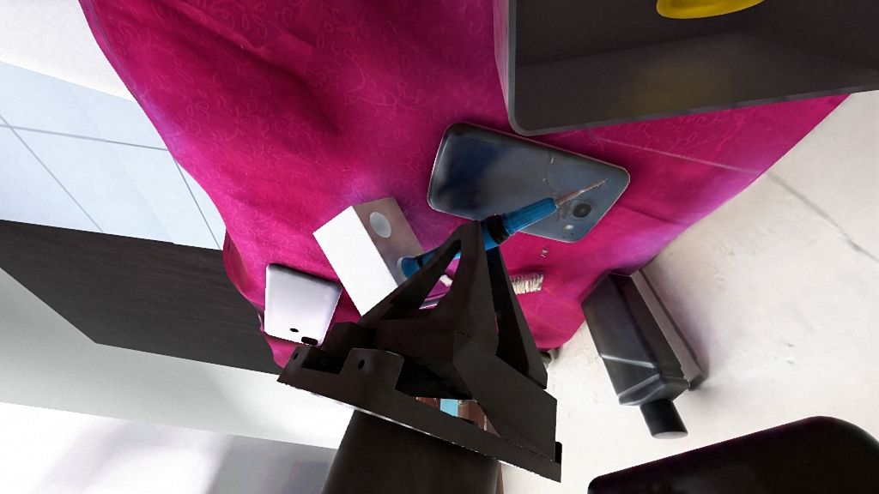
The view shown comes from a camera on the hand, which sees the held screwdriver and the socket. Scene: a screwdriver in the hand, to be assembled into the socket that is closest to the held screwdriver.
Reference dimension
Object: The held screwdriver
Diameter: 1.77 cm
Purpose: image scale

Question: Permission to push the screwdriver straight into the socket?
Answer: No. Shift the screwdriver 1.7 mm nearer to the camera. Then slide it straight in.
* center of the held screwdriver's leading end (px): [409, 269]
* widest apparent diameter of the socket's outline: 28 px
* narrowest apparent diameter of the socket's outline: 16 px
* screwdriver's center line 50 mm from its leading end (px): [473, 240]
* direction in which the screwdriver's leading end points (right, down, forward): [-0.79, 0.37, 0.49]
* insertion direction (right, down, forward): [-0.79, 0.40, 0.47]
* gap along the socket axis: 1.4 mm
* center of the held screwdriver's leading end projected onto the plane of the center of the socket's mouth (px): [408, 269]
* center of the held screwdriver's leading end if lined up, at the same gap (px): [408, 269]
